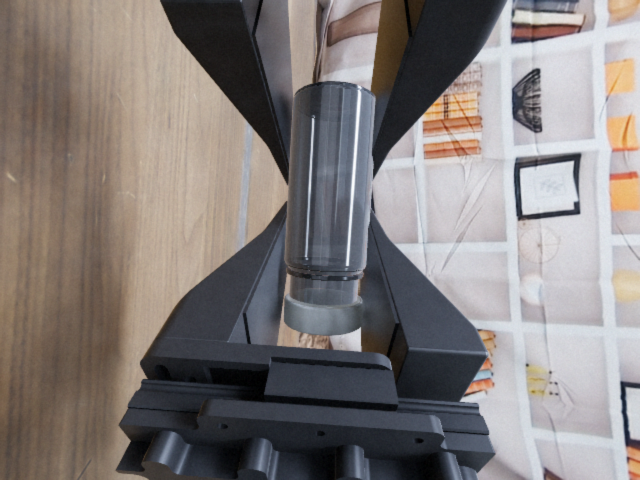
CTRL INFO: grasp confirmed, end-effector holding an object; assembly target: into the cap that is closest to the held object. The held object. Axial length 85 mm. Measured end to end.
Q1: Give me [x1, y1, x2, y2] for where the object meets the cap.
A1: [180, 40, 480, 340]
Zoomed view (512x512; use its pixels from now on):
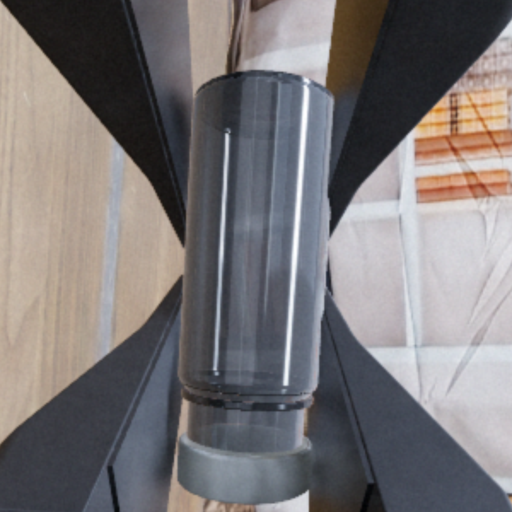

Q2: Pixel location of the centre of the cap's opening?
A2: (245, 438)

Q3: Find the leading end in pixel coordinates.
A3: (244, 436)

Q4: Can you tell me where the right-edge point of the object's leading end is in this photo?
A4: (302, 440)

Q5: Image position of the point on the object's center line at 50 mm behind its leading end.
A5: (256, 244)

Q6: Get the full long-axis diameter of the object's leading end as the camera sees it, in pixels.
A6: 116 px

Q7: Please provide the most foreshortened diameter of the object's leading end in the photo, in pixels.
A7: 28 px

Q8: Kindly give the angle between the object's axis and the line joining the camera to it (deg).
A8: 76°

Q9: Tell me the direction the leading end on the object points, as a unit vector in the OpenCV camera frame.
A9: [-0.06, 1.00, 0.05]

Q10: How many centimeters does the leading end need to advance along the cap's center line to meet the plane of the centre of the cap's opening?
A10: 0.11 cm

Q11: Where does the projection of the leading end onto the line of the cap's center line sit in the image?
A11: (245, 434)

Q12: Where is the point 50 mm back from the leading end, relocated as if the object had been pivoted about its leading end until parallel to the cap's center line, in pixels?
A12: (252, 243)

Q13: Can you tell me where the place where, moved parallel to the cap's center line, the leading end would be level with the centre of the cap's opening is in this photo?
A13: (244, 440)

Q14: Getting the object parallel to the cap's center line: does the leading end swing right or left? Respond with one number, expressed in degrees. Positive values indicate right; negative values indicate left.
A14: +1

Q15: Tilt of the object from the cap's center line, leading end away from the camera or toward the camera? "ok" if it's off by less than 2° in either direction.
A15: ok

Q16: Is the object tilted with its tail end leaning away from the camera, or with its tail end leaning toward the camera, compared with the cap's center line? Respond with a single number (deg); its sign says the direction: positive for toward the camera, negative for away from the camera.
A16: -1

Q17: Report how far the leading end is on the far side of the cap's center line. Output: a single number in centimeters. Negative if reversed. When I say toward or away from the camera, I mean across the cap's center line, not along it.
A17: -0.19
